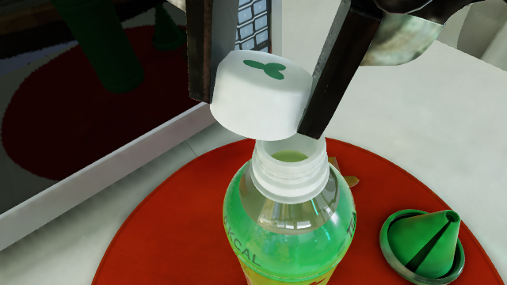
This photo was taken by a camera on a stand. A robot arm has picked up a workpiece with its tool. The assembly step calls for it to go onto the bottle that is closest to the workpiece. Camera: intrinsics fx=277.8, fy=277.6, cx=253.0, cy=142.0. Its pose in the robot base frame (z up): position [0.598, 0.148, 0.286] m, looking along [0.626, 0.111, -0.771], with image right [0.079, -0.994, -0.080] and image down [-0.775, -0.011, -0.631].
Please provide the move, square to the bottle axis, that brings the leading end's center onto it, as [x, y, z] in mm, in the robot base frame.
[0.8, -11.7, 0.0]

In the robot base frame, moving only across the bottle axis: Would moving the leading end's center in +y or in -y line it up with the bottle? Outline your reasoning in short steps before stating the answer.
Move right ≈ 11.7 mm, along [0.06, -1.00, 0.00]
Move away from the camera ≈ 0.2 mm, along [1.00, 0.06, 0.00]
y: 11.7 × -1.0 + 0.2 × 0.06 = -11.7 mm
=> -y

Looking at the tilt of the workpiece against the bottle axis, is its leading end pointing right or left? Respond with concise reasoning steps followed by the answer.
Leading end at [255, 114]
10 mm back along its center line: [262, 86]
If it were straight, that would be at [253, 90]
The difference has a component of 9.2 px right
At about 3.25 px/mm, that's 9.2 / 3.25 = 2.8 mm
Its back end leans asin(2.8 / 10) = 16° that way, so its leading end points left
=> left

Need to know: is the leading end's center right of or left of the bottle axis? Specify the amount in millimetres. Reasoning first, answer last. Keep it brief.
Leading end at [255, 114], bottle at [290, 138]
Gap along the axis ≈ 13.3 mm
Pushed straight on, it lands at [258, 139]
Its miss has a component of 32.0 px left
Scale that way ≈ 2.73 px/mm
Offset = 32.0 / 2.73 = 11.7 mm
=> left, 11.7 mm

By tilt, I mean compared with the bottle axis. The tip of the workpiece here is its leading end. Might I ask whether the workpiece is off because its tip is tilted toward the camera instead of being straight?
Yes

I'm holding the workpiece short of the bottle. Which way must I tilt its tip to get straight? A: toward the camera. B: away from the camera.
B
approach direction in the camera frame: [0.08, 0.63, 0.77]
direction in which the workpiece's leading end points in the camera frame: [-0.21, 0.79, 0.58]
